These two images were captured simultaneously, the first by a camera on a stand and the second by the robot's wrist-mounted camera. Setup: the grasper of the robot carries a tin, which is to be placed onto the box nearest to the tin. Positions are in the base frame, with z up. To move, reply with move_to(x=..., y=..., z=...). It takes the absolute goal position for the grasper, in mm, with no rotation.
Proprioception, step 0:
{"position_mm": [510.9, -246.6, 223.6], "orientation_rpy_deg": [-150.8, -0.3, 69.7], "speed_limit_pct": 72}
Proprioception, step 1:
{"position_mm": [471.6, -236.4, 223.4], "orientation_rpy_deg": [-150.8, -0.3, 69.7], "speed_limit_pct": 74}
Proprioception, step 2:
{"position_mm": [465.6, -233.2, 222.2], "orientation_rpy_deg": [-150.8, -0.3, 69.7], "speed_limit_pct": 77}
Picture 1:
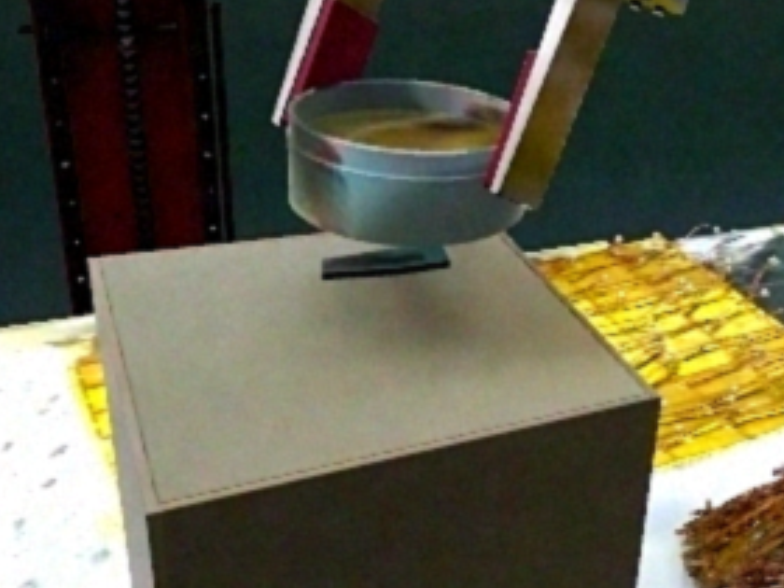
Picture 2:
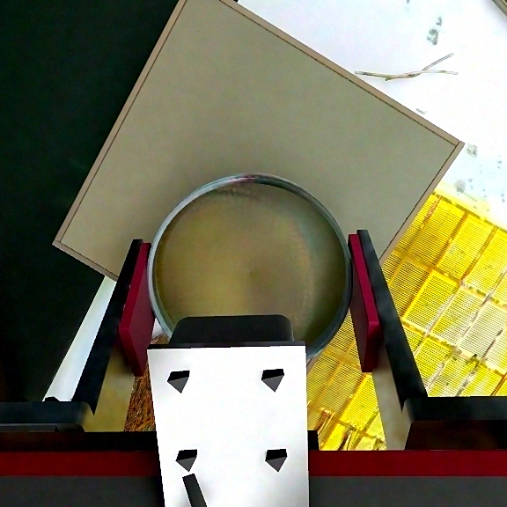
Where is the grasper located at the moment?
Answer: [465.6, -233.2, 222.2]
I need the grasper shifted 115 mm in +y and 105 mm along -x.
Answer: move_to(x=360.6, y=-118.2, z=222.2)
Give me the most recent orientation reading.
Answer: [-150.8, -0.3, 69.7]
